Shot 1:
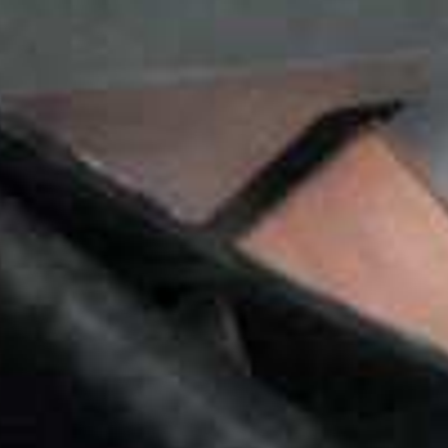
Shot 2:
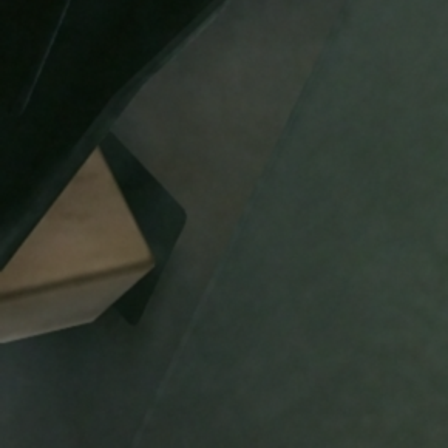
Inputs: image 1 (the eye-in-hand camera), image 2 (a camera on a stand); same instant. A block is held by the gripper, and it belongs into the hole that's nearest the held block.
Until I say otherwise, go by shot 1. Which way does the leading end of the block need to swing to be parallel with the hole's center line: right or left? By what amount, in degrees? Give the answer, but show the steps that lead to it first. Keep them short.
Leading end at (284, 213)
10 mm back along its center line: (350, 292)
If it were straight, that would be at (343, 297)
The difference has a component of 8.4 px right
At about 10.53 px/mm, that's 8.4 / 10.53 = 0.8 mm
Its rear end leans asin(0.8 / 10) = 5° that way, so its leading end points left
Final answer: right, 5°
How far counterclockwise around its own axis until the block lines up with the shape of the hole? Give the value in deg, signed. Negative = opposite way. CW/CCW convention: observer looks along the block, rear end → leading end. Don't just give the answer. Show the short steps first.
Across its leading end, its midline runs from (184, 298) to (384, 127)
Matched to the hole, that would run from (203, 295) to (369, 126)
So it's rolled about 23° clockwise
Final answer: 23
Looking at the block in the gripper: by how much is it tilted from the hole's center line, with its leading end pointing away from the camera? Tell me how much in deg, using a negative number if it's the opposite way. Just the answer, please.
-2
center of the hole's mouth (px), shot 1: (271, 194)
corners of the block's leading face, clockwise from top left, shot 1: (167, 292), (374, 114), (393, 138), (200, 304)
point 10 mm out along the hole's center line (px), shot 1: (331, 277)
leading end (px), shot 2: (83, 205)
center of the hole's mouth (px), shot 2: (98, 204)
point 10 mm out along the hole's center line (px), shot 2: (36, 209)
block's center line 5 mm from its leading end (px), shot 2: (53, 212)
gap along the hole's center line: 2.2 mm
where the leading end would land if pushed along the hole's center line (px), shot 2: (97, 204)
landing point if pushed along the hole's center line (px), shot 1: (271, 195)
